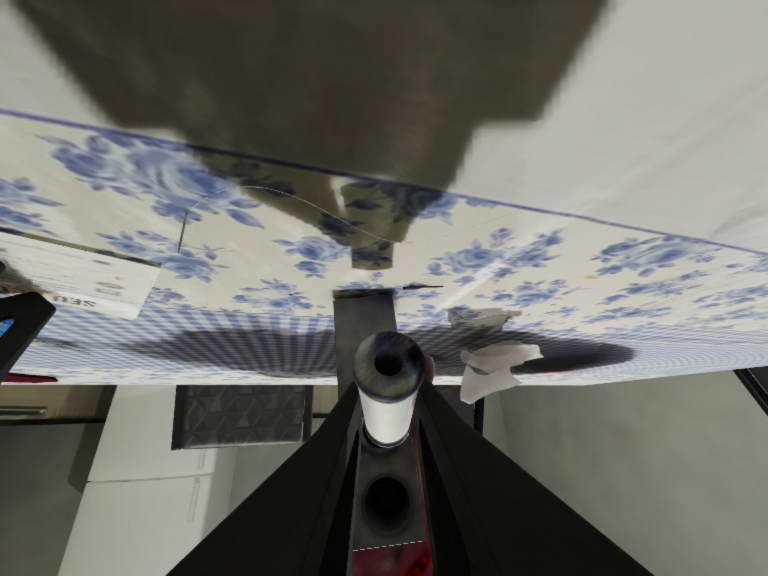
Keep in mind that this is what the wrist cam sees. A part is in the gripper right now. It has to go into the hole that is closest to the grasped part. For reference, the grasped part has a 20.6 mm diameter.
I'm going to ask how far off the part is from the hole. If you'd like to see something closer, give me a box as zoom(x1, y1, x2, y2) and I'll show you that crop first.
zoom(260, 310, 500, 550)
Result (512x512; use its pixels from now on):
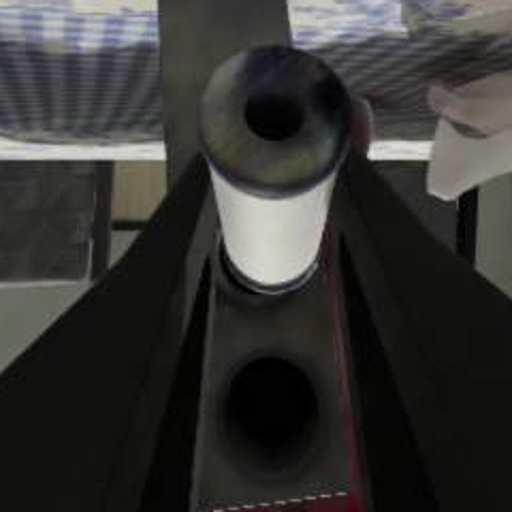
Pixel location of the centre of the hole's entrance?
(255, 254)
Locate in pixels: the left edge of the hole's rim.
(211, 254)
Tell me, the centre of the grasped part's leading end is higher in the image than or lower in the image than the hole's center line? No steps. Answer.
Higher
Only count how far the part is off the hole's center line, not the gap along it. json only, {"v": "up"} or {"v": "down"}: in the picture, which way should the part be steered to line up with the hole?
{"v": "down"}
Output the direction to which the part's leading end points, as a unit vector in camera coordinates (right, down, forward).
[0.00, 0.63, 0.78]
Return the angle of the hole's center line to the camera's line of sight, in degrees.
3°
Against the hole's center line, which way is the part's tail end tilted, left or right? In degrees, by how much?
Right, 1°
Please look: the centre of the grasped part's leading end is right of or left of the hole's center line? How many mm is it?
Right, 4.7 mm
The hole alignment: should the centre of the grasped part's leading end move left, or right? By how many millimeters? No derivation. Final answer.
Left, 4.7 mm
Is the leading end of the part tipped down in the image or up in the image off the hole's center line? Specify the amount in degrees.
Down, 16°
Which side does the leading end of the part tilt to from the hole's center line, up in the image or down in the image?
Down
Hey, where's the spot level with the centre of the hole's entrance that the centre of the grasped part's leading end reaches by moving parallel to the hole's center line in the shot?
(274, 234)
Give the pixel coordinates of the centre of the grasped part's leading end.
(272, 237)
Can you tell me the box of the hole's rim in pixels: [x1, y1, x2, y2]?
[211, 207, 299, 304]
